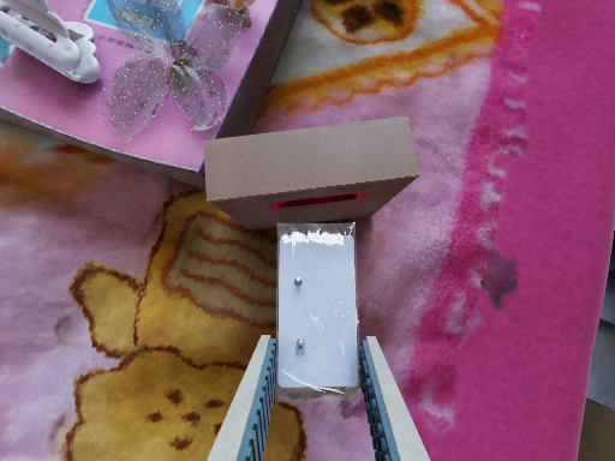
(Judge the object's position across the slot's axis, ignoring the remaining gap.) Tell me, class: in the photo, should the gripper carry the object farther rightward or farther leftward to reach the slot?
It should carry it farther rightward.
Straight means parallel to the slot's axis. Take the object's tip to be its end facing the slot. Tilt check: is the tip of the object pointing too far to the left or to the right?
right
